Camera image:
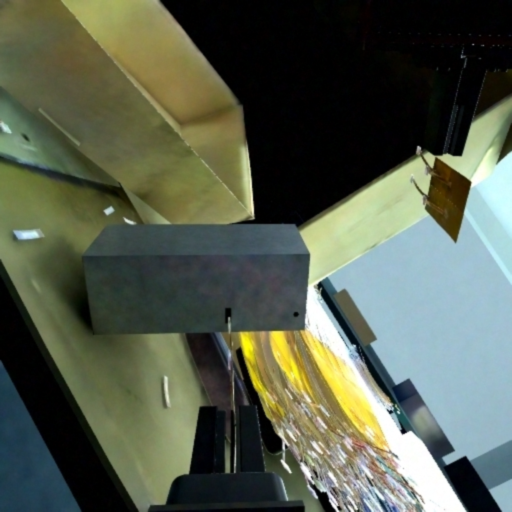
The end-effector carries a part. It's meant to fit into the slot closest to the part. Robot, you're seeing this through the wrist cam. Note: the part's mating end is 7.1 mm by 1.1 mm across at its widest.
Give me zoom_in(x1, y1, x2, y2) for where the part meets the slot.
zoom_in(180, 270, 280, 370)
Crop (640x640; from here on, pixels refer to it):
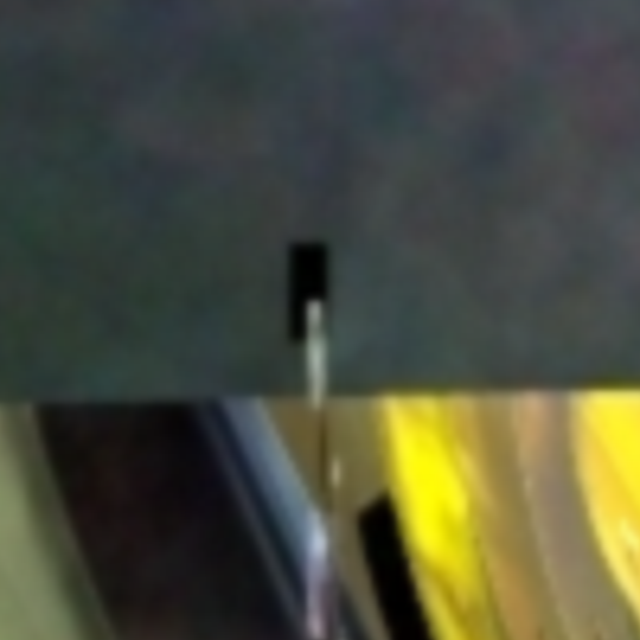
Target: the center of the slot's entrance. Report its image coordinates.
[309, 292]
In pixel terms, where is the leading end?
[315, 336]
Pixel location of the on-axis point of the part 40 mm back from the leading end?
[323, 594]
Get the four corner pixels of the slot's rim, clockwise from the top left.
[290, 246], [327, 245], [327, 338], [291, 338]
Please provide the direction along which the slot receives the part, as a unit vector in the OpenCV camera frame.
[-0.07, -0.38, 0.92]
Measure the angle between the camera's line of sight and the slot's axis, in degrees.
30°
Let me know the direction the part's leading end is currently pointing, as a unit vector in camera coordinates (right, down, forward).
[-0.07, -0.33, 0.94]
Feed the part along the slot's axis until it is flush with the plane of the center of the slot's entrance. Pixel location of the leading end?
[315, 330]
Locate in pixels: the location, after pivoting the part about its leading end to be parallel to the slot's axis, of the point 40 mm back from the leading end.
[323, 620]
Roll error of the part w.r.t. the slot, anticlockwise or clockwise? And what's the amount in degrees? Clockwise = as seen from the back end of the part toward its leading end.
0°
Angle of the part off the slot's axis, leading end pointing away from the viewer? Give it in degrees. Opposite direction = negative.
3
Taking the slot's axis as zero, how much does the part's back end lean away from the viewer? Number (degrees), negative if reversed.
-3
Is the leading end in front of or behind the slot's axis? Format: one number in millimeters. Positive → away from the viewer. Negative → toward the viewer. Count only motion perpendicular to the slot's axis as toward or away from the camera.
3.9
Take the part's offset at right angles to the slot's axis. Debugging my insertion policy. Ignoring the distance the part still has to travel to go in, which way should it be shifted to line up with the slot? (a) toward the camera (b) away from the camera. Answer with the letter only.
a
